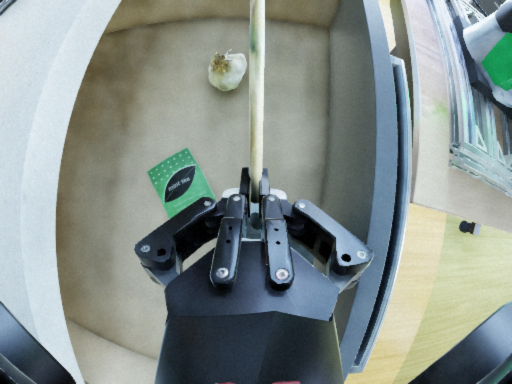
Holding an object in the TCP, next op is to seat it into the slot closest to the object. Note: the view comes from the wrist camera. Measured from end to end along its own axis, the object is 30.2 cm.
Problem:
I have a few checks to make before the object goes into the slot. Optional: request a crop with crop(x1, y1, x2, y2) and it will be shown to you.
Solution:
crop(160, 80, 360, 280)
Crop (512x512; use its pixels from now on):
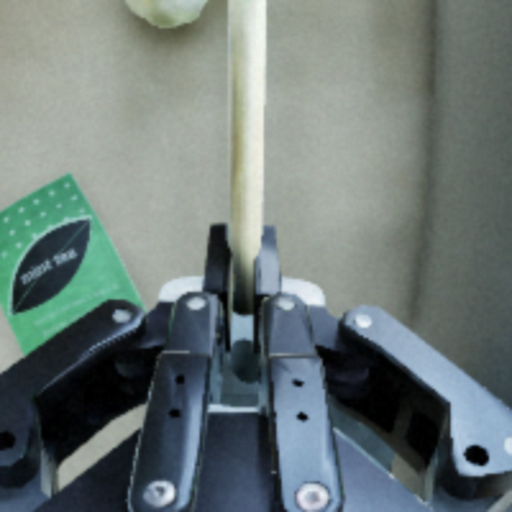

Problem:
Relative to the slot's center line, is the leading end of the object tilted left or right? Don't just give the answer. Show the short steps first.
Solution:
Leading end at [243, 307]
50 mm back along its center line: [245, 144]
If it were straight, that would be at [257, 148]
The difference has a component of 12.2 px left
At about 3.55 px/mm, that's 12.2 / 3.55 = 3.4 mm
Its rear end leans asin(3.4 / 50) = 4° that way, so its leading end points right
Answer: Right

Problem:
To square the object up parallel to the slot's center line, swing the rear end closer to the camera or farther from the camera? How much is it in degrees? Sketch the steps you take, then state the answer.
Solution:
If it were straight, the object would be seen about 61° from end-on
It's seen about 69° from end-on
Its rear end leans 69 - 61 = 8° farther from the camera, so its leading end points closer to the camera
Answer: Closer, 8 deg
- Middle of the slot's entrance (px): [246, 359]
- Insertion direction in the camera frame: [-0.07, 0.89, 0.45]
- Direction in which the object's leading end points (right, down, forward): [-0.01, 0.95, 0.32]
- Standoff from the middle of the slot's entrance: 19.7 mm
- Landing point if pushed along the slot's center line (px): [239, 359]
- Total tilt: 9 deg
